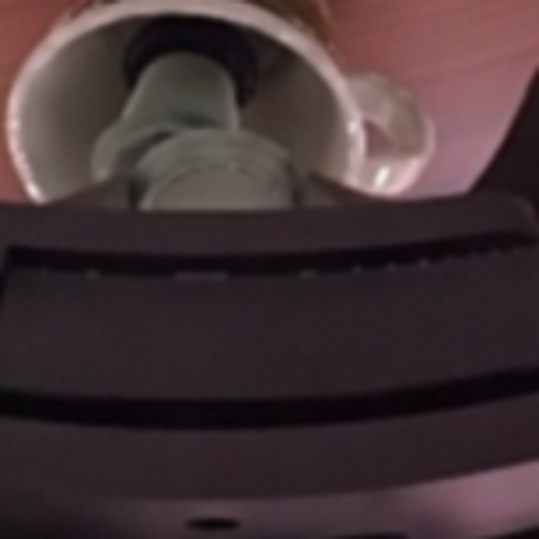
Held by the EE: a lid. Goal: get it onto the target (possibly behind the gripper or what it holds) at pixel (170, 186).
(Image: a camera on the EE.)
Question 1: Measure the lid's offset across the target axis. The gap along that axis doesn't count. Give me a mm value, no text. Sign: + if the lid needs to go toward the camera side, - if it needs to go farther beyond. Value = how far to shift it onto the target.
-3.7
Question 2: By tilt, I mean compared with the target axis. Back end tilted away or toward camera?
toward
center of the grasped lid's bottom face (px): (217, 203)
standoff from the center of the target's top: 7.9 mm
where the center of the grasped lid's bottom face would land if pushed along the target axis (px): (219, 179)
